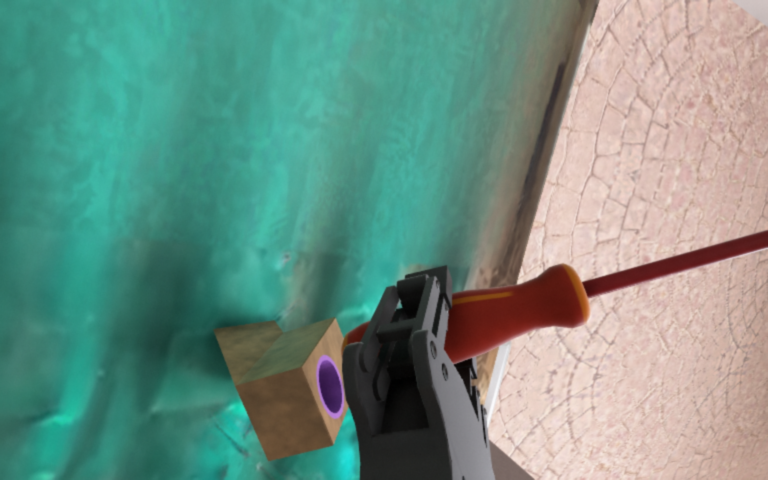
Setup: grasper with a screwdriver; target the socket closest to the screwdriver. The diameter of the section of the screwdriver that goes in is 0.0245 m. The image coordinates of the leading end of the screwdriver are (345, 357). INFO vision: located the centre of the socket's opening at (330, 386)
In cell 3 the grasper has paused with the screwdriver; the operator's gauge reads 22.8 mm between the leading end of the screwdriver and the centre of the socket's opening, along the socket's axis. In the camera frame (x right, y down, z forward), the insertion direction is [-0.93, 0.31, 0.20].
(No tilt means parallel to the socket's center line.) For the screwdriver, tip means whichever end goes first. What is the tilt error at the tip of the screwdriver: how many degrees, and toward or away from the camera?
2° toward the camera
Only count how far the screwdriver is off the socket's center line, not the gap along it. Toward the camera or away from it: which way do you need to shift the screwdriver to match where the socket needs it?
Away
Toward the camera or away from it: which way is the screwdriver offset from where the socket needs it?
Toward
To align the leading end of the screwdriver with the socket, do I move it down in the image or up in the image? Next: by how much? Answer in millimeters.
Down, 10.5 mm
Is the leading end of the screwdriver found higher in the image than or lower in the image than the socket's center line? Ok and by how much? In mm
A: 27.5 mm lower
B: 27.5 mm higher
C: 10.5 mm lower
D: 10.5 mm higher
D
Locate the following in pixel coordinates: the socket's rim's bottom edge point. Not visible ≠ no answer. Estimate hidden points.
(336, 412)
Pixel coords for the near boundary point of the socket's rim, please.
(320, 389)
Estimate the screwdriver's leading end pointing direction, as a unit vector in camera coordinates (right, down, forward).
[-0.93, 0.31, 0.18]
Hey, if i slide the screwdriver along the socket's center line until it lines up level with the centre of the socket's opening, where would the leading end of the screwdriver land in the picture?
(298, 371)
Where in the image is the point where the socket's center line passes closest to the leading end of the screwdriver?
(372, 374)
